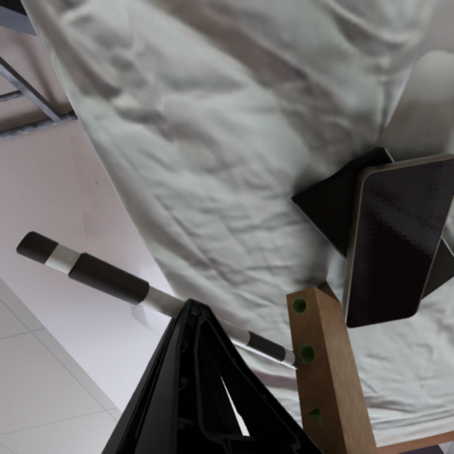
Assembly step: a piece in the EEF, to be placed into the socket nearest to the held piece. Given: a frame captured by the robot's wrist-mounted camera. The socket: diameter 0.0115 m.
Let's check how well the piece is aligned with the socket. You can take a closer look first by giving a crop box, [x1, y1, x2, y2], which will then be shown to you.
[230, 310, 330, 410]
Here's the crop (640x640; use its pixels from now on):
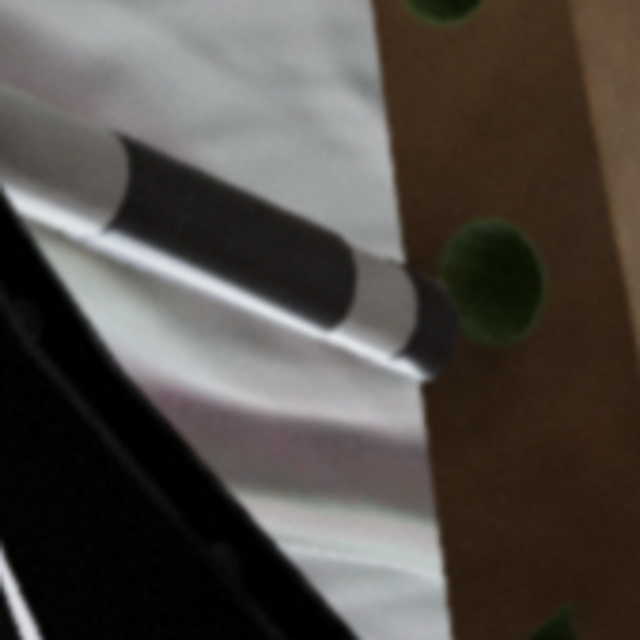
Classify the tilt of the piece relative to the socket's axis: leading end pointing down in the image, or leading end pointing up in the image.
down
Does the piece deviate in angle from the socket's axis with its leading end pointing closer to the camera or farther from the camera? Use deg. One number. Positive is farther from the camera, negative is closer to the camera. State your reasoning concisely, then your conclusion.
Leading end at (426, 330)
50 mm back along its center line: (66, 172)
If it were straight, that would be at (113, 249)
The difference has a component of 68.8 px farther from the camera
At about 9.04 px/mm, that's 68.8 / 9.04 = 7.6 mm
Its rear end leans asin(7.6 / 50) = 9° that way, so its leading end points closer to the camera
=> -9
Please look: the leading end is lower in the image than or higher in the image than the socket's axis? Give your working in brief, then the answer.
Leading end at (426, 330), socket at (491, 281)
Gap along the axis ≈ 11.4 mm
Pushed straight in, it lands at (482, 344)
Its miss has a component of 64.5 px down in the image
Scale that way ≈ 10.31 px/mm
Offset = 64.5 / 10.31 = 6.3 mm
=> lower
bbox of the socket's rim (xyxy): [443, 223, 541, 340]
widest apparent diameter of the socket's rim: 118 px
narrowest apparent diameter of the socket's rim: 97 px
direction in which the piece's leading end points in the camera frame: [0.75, 0.51, 0.43]
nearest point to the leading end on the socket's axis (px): (436, 264)
